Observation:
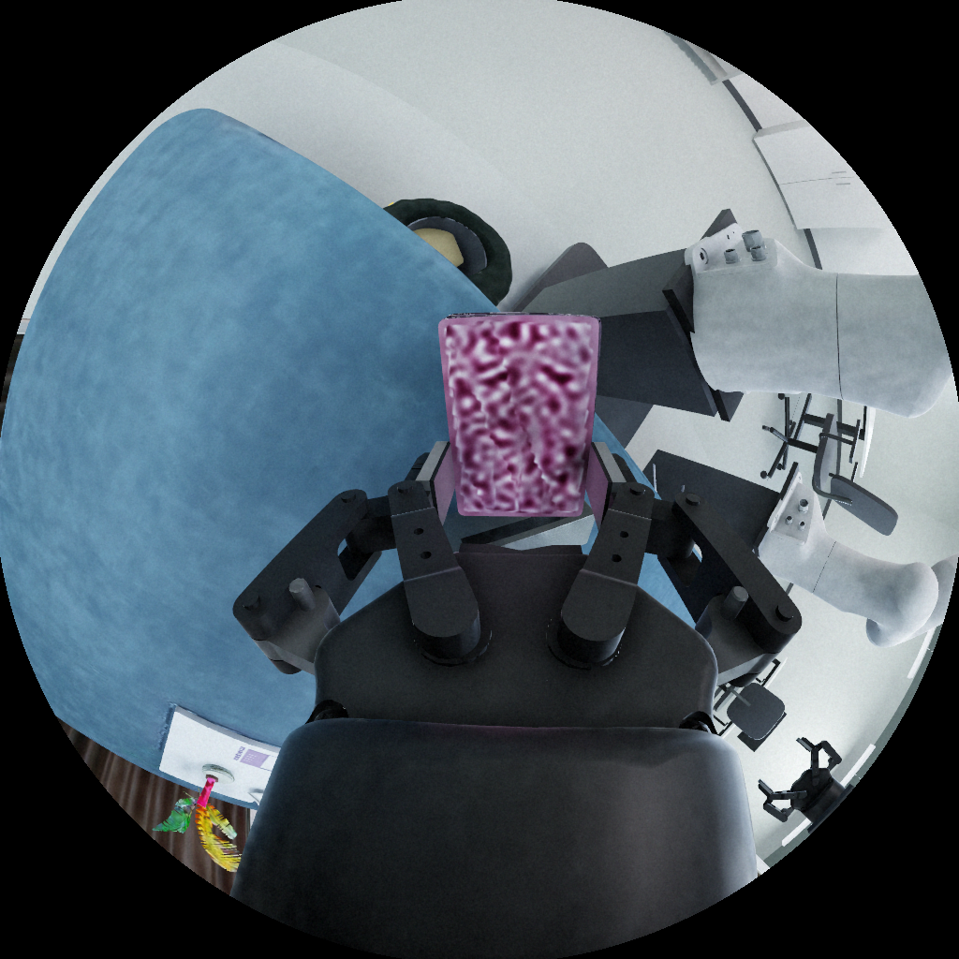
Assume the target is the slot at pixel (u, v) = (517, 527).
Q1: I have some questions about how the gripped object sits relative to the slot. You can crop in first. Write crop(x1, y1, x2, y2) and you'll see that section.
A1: crop(320, 240, 690, 610)
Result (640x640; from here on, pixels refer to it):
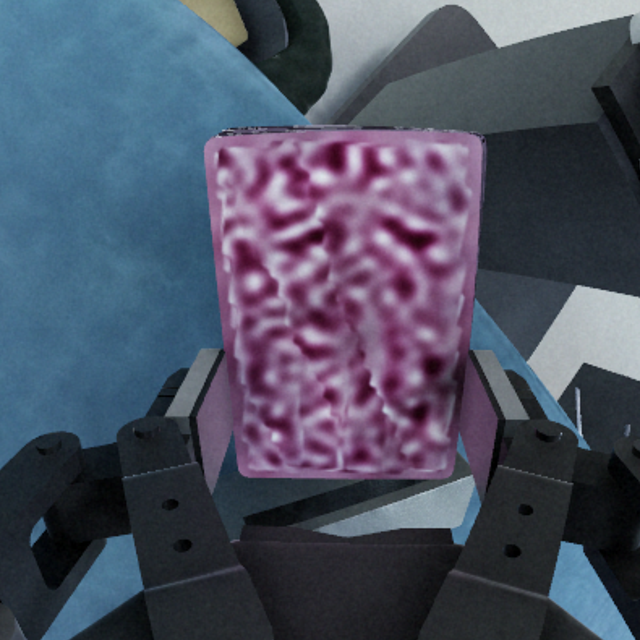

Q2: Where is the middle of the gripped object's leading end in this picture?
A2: [345, 473]

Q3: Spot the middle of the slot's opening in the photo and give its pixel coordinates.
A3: [341, 497]

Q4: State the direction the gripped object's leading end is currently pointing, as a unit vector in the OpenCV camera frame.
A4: [0.05, 0.85, 0.53]

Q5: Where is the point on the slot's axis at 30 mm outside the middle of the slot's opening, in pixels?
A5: [350, 421]

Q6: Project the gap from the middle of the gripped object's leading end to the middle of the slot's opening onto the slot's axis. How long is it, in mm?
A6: 16 mm

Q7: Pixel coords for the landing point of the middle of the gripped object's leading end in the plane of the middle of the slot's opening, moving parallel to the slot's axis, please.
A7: [340, 511]

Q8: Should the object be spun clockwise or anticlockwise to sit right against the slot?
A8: anticlockwise

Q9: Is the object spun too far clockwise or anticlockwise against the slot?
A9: clockwise

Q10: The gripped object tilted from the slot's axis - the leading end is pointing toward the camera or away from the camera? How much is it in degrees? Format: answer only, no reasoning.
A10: Toward, 6 deg

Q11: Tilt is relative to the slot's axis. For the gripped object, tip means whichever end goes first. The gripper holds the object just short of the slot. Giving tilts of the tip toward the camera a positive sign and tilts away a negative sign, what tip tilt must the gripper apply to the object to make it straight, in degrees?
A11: -6°

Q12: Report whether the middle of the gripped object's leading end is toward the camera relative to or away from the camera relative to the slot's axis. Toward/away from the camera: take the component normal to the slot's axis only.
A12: Toward

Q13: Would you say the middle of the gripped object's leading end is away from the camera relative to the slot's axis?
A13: No

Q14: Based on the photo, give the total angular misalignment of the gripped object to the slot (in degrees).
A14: 7 deg
